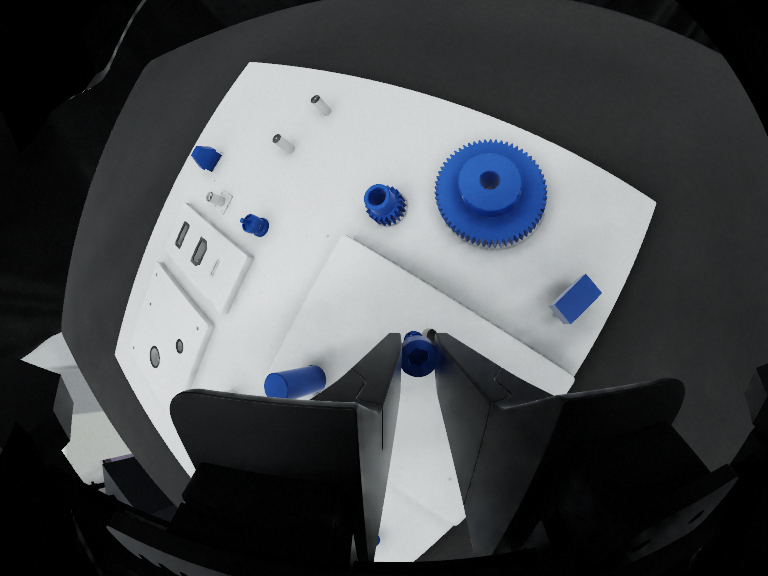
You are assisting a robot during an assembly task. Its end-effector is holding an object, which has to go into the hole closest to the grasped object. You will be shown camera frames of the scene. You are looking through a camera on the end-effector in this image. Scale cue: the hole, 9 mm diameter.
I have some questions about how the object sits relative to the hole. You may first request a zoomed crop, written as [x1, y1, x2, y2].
[360, 300, 470, 410]
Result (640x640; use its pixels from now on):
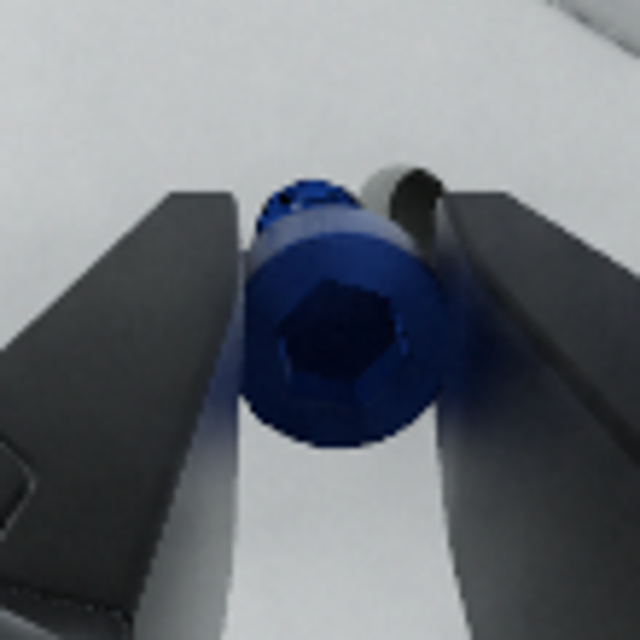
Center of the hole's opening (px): (402, 216)
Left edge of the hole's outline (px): (352, 216)
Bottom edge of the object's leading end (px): (310, 290)
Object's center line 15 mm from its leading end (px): (326, 284)
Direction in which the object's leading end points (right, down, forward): [0.03, -0.06, 1.00]
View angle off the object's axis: 12.9 degrees
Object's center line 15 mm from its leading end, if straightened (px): (249, 245)
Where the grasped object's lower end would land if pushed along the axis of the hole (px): (408, 216)

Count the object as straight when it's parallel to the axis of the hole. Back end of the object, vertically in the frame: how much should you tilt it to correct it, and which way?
9.6°, up

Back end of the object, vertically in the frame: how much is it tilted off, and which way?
9.6°, down

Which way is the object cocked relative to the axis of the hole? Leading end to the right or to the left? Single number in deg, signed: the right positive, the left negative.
-18.4
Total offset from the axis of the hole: 0.5 mm
